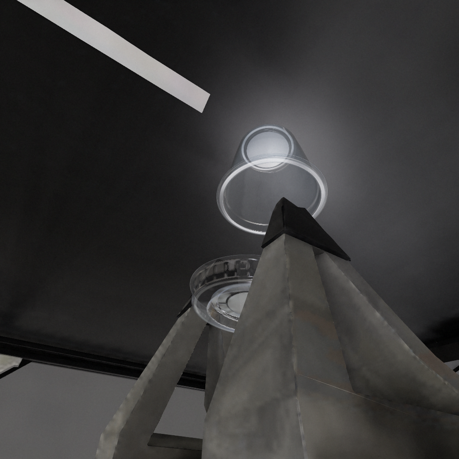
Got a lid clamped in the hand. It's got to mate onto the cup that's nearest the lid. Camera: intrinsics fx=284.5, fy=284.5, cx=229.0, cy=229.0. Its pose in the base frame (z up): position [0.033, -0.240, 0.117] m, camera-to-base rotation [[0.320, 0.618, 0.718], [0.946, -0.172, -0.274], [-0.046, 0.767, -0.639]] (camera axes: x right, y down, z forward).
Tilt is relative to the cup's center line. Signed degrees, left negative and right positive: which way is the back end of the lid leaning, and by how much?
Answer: -3°
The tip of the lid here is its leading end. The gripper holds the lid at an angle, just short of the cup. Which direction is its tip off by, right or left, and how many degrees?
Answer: Right, 3 degrees
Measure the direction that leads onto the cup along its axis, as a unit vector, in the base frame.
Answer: [0.00, 0.00, -1.00]
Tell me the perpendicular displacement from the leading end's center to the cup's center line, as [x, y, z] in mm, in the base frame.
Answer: [-12.8, 10.9, 0.0]
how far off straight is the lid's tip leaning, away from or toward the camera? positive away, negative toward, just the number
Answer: +2°
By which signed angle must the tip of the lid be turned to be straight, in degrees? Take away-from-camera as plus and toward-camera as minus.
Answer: -2°
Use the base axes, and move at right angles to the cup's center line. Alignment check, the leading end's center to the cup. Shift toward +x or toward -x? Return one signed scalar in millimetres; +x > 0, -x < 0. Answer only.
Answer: -13
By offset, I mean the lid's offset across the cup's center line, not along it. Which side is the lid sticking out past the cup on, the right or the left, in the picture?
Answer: left
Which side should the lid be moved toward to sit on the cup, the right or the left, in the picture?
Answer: right
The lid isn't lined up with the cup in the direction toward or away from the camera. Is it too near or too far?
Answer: Too far
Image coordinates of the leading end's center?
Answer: (253, 293)
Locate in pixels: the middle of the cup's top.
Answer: (271, 202)
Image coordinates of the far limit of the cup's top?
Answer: (271, 236)
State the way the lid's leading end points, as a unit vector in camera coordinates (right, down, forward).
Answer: [0.10, -0.74, 0.66]
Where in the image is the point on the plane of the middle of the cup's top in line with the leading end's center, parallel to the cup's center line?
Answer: (252, 227)
